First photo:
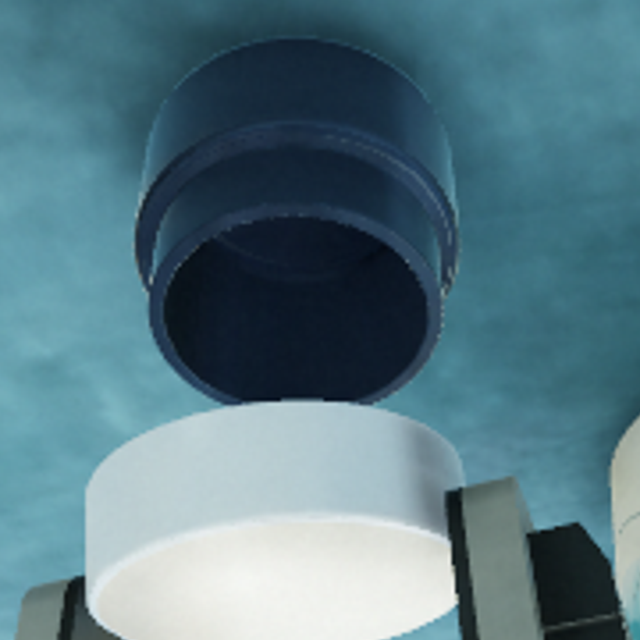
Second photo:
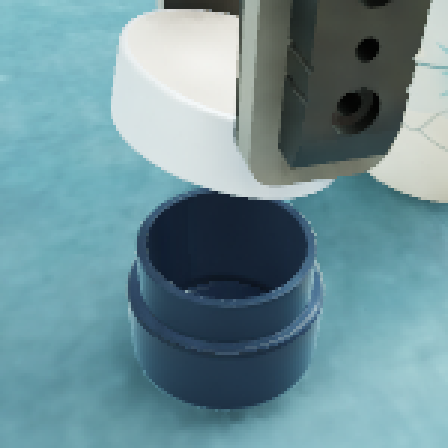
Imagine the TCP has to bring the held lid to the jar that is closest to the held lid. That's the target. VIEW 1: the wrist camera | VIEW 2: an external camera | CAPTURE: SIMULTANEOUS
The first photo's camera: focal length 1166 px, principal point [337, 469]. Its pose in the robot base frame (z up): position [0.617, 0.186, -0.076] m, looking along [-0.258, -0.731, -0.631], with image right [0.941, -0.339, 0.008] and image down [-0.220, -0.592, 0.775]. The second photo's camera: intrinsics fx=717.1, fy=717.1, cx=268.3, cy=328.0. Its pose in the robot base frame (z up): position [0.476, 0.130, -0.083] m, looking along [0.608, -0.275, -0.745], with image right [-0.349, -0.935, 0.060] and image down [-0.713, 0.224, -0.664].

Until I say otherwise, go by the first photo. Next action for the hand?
Swing the held lid's rear end 6° to the left and 12° toward the viewer, pivoting on its leading end. Shift the held lid 1.7 mm to the right. Then guide it straight on.
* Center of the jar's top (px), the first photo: [296, 322]
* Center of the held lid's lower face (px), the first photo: [276, 494]
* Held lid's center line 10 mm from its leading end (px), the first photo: [283, 580]
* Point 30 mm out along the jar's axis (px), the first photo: [292, 519]
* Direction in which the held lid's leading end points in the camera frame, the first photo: [-0.10, -0.89, 0.44]
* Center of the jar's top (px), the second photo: [227, 240]
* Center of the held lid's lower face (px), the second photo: [229, 130]
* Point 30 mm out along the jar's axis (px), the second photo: [230, 107]
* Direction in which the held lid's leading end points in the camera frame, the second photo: [-0.27, 0.71, 0.65]
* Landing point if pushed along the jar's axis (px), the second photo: [226, 246]
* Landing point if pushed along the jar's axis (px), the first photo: [282, 321]
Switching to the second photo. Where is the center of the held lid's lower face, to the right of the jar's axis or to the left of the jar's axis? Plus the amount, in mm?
0.1 mm left
